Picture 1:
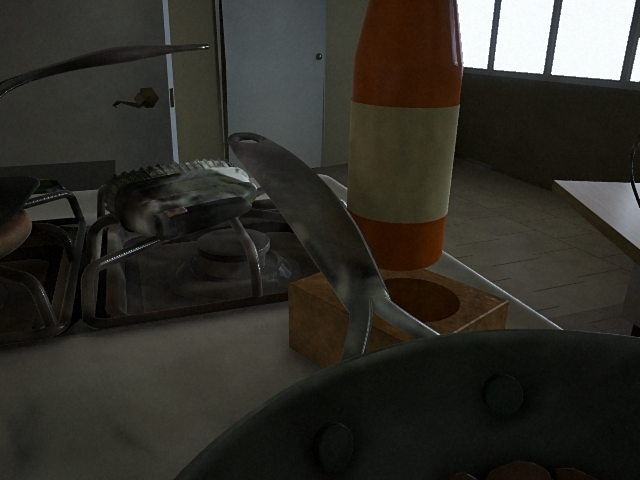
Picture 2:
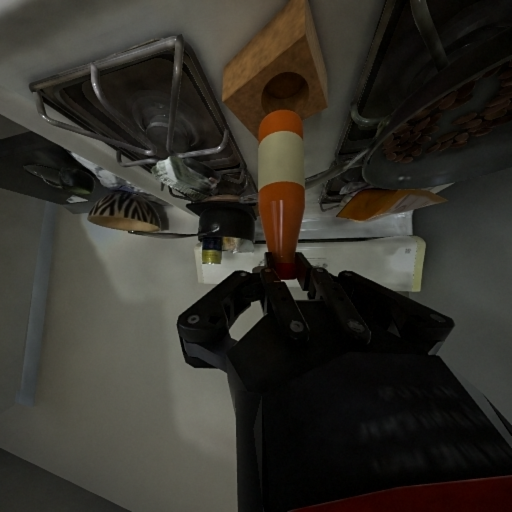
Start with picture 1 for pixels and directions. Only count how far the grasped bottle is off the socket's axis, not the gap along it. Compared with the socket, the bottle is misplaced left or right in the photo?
Left
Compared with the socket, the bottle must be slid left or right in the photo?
Right
